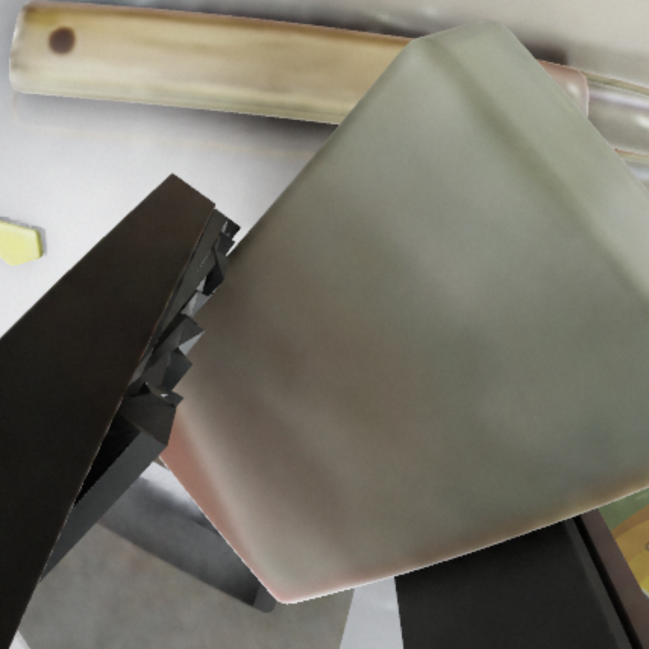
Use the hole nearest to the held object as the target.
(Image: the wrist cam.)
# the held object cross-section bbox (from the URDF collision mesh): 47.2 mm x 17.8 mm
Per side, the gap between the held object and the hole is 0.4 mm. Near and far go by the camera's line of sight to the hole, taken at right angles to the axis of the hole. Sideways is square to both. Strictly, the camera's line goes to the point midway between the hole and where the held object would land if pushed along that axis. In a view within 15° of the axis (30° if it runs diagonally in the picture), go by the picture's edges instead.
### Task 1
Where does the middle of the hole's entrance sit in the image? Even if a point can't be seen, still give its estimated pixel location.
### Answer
(179, 521)

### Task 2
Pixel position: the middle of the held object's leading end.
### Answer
(224, 471)

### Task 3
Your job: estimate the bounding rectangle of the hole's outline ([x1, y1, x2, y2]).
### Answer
[49, 424, 296, 616]

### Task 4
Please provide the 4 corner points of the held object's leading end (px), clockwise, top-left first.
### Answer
(103, 388), (178, 340), (338, 543), (276, 607)

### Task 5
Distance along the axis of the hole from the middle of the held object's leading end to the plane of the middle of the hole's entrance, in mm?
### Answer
23 mm

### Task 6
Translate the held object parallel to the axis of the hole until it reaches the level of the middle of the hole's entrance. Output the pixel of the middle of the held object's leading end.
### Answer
(175, 522)

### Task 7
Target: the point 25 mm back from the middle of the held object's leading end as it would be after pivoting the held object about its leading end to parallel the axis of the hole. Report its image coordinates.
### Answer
(294, 396)

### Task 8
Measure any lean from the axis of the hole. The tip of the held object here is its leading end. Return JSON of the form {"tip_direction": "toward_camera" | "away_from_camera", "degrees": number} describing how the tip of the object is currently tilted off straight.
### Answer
{"tip_direction": "away_from_camera", "degrees": 7}

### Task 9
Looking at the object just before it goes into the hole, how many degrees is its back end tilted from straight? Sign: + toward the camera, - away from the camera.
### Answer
+7°

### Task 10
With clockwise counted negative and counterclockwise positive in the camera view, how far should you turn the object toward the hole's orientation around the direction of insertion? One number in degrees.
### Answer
+22°

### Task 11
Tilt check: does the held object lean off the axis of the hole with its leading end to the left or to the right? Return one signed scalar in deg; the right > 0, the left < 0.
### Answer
-7

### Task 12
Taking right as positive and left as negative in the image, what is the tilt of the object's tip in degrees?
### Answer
-7°

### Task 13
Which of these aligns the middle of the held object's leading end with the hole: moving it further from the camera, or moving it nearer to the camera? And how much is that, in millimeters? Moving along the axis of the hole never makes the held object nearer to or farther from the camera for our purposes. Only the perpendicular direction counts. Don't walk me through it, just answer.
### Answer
1 mm further

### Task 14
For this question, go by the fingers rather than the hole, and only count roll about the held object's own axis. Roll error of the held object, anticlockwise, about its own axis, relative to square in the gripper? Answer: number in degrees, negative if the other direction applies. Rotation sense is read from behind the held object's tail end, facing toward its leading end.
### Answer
-23

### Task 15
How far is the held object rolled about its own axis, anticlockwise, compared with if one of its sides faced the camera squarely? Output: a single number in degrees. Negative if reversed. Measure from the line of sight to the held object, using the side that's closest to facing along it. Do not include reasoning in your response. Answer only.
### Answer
7
